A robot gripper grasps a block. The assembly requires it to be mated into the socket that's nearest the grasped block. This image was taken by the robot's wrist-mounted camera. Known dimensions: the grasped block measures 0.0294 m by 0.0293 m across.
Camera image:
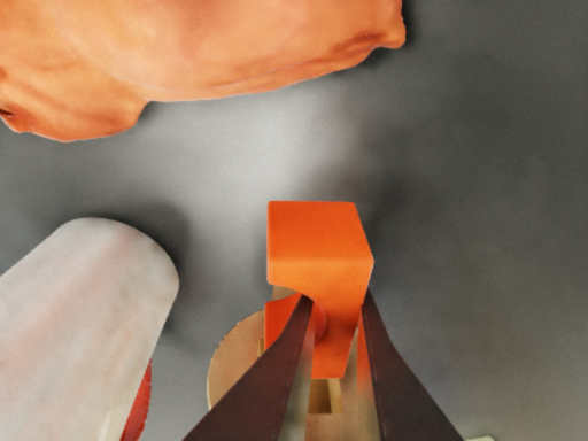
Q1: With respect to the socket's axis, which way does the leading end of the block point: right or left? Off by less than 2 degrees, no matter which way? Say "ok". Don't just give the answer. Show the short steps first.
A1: Leading end at (301, 345)
50 mm back along its center line: (313, 251)
If it were straight, that would be at (311, 251)
The difference has a component of 2.2 px right
At about 3.16 px/mm, that's 2.2 / 3.16 = 0.7 mm
Its rear end leans asin(0.7 / 50) = 1° that way, so its leading end points left
Answer: ok
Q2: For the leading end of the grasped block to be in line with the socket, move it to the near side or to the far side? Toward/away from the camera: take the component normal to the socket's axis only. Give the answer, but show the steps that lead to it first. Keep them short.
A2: Leading end at (301, 345), socket at (297, 372)
Gap along the axis ≈ 1.7 mm
Pushed straight in, it lands at (301, 347)
Its miss has a component of 24.8 px to the far side
Scale that way ≈ 2.31 px/mm
Offset = 24.8 / 2.31 = 10.7 mm
Answer: Near side
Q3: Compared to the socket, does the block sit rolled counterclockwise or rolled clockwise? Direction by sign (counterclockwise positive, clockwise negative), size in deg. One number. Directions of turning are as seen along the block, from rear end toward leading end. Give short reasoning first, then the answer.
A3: Across its leading end, its midline runs from (264, 345) to (337, 344)
Matched to the socket, that would run from (264, 345) to (337, 345)
So it's rolled about 1° counterclockwise
Answer: 1
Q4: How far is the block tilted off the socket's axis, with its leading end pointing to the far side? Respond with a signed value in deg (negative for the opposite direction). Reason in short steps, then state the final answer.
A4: If it were straight, the block would be seen about 35° from end-on
It's seen about 35° from end-on
Its rear end leans 35 - 35 = 0°
Answer: 0
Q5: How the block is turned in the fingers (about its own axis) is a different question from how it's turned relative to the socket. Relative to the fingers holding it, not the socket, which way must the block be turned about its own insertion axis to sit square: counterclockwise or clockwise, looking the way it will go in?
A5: Clockwise
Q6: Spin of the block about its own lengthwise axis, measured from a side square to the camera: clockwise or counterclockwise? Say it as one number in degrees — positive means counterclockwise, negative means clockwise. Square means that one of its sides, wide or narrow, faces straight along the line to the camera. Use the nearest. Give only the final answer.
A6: 11
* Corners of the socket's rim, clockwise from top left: (258, 337), (332, 337), (343, 413), (255, 414)
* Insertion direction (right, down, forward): [-0.05, 0.80, 0.60]
